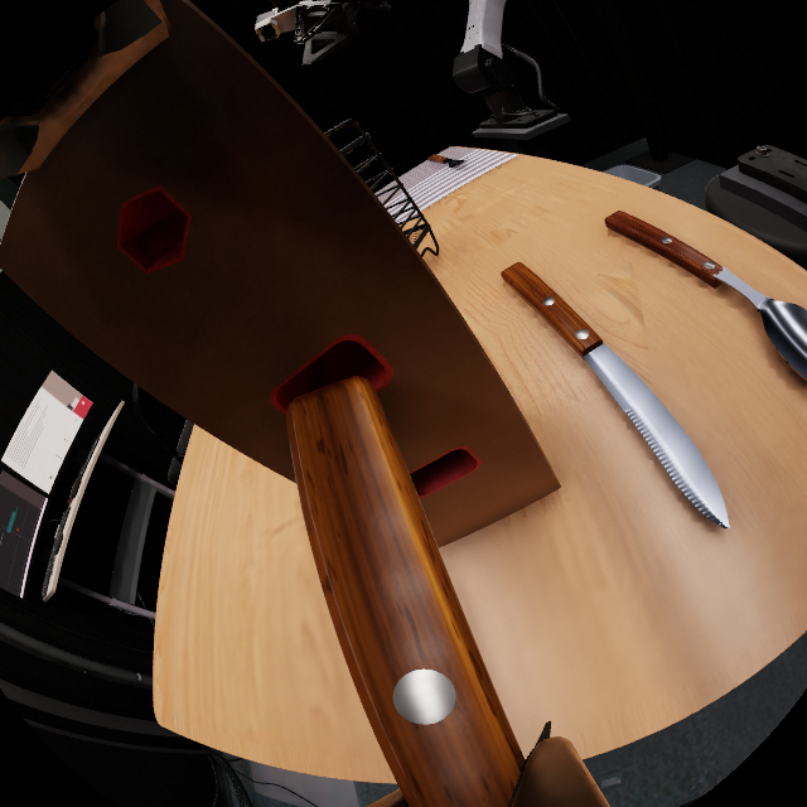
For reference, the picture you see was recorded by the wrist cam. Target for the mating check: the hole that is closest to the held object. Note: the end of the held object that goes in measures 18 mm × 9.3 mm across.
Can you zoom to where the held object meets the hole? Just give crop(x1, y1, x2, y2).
crop(80, 180, 530, 630)
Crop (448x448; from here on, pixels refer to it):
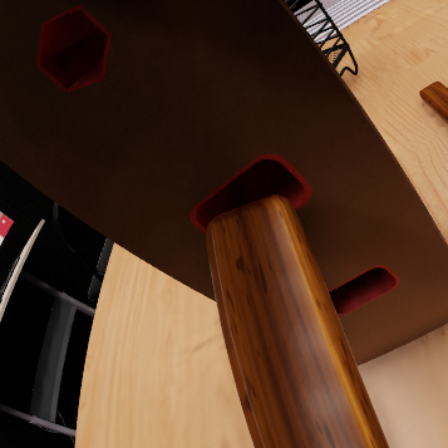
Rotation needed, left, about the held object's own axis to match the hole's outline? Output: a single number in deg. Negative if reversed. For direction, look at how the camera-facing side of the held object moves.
24
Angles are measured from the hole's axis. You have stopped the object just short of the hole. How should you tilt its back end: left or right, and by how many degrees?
Left, 9°
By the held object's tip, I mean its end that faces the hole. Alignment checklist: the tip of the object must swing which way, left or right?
right
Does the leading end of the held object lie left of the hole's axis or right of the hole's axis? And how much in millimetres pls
0.4 mm left
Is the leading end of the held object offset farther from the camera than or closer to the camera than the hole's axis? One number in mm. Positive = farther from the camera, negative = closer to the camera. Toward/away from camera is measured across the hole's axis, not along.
-0.1
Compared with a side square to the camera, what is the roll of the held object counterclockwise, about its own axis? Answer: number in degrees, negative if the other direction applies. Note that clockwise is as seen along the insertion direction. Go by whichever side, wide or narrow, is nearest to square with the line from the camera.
7
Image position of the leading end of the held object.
(248, 212)
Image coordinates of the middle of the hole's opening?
(250, 205)
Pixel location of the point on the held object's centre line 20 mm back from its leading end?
(270, 292)
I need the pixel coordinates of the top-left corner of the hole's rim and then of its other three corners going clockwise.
(188, 216), (270, 152), (314, 196), (234, 249)
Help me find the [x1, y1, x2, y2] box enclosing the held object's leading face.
[210, 190, 285, 233]
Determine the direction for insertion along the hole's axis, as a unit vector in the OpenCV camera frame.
[-0.18, -0.68, 0.71]
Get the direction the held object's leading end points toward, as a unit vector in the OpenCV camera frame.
[-0.33, -0.68, 0.65]
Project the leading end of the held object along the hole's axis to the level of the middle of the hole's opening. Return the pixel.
(248, 205)
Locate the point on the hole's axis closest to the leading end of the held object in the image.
(250, 212)
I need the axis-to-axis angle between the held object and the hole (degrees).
9
